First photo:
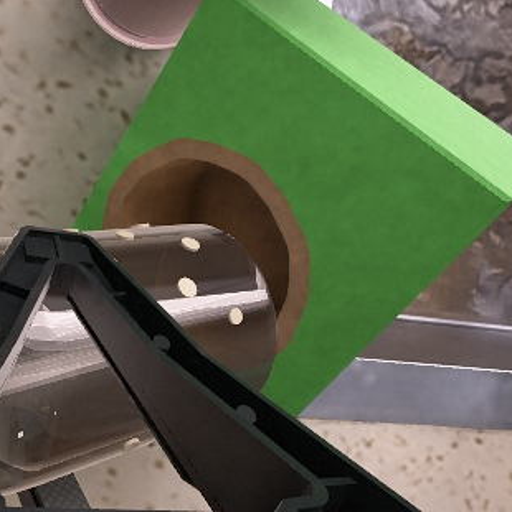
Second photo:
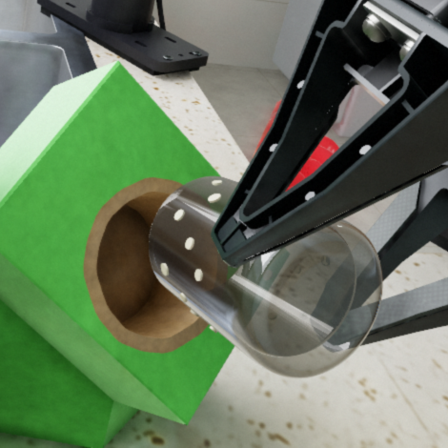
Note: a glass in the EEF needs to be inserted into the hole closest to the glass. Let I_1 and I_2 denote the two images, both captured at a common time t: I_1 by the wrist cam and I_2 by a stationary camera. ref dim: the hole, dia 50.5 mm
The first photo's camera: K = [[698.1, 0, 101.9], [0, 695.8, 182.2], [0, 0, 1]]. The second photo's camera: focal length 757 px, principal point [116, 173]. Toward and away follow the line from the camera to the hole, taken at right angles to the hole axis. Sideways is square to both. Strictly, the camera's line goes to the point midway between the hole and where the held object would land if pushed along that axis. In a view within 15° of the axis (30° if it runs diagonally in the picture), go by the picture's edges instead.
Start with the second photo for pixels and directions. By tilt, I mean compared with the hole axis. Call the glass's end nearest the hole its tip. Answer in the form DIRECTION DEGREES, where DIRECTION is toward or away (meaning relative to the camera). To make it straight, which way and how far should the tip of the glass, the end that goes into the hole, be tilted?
toward 5

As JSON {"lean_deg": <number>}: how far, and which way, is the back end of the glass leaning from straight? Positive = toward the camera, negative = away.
{"lean_deg": 5}

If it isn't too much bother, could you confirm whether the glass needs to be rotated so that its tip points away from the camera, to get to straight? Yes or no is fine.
No

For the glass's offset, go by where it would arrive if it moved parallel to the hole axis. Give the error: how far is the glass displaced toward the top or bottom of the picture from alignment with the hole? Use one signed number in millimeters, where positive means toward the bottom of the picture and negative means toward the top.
-10 mm

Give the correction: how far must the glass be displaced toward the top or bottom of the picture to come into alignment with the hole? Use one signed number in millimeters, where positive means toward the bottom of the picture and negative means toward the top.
+10 mm

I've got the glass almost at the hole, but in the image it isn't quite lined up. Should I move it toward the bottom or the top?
bottom

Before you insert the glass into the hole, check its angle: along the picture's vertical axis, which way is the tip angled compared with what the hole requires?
Up

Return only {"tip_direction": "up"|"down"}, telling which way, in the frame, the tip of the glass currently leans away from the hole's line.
{"tip_direction": "up"}

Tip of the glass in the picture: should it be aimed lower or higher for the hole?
lower

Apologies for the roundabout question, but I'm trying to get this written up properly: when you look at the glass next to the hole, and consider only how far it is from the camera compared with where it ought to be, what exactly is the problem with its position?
It's too far from the camera

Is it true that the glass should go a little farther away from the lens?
No

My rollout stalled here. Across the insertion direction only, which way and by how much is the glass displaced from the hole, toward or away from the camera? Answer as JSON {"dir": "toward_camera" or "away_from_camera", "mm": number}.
{"dir": "away_from_camera", "mm": 10}
